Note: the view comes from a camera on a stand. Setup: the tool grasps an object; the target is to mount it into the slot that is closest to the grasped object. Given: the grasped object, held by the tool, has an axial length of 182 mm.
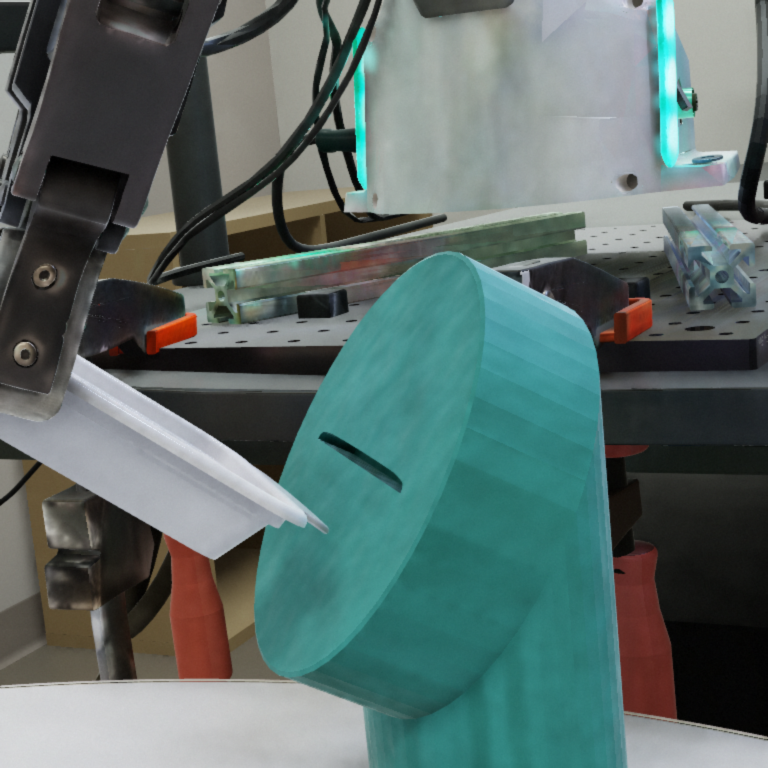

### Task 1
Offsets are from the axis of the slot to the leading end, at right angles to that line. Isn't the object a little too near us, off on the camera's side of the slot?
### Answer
No
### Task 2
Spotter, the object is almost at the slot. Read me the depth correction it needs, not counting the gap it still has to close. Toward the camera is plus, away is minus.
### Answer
+2.4 mm
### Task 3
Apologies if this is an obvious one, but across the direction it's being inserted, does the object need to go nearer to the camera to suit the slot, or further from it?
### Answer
nearer
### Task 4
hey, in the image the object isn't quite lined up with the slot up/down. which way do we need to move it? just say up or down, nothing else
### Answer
up
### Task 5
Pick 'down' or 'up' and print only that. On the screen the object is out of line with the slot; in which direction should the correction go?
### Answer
up
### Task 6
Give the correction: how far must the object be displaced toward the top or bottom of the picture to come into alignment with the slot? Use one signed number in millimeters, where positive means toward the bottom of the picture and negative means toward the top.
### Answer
-18.9 mm
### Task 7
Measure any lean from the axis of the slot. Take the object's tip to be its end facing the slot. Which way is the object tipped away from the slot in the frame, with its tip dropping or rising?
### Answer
dropping
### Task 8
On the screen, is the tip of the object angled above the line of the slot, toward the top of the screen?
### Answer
No
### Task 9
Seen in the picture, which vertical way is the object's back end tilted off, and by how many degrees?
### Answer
Up, 8°
